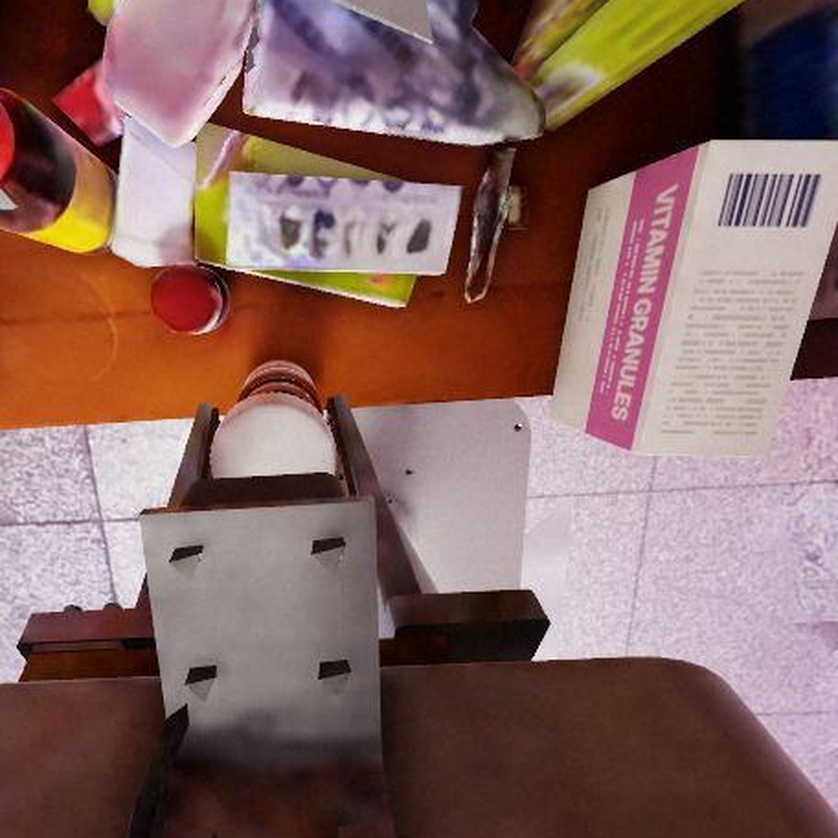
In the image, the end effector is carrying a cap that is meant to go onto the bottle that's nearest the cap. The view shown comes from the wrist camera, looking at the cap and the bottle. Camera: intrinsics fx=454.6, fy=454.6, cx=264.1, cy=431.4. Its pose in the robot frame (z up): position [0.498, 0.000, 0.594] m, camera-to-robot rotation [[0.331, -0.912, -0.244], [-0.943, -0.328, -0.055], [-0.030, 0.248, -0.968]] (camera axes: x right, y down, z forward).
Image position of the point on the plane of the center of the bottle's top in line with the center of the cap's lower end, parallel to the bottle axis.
[274, 427]

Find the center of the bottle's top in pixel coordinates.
[278, 427]

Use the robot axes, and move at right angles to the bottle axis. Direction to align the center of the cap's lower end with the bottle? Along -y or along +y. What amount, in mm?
-y, 2 mm

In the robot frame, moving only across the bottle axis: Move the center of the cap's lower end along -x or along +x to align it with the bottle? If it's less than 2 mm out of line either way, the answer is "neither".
neither

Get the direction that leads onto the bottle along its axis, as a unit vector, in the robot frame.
[0.00, 0.00, -1.00]

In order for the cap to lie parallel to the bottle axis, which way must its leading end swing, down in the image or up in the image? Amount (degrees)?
Down, 5°

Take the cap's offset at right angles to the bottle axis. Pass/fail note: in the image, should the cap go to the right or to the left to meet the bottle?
To the right

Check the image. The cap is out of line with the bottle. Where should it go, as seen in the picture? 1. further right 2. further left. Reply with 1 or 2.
1

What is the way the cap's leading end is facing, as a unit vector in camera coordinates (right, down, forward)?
[0.02, -0.32, 0.95]

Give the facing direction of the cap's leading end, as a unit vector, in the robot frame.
[0.07, 0.03, -1.00]

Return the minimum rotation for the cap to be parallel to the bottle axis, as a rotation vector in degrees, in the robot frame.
[-2, 4, 0]

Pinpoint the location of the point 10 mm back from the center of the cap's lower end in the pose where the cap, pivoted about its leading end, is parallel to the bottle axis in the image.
[273, 460]

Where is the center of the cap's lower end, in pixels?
[273, 450]

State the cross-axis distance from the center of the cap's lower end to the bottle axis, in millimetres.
2 mm
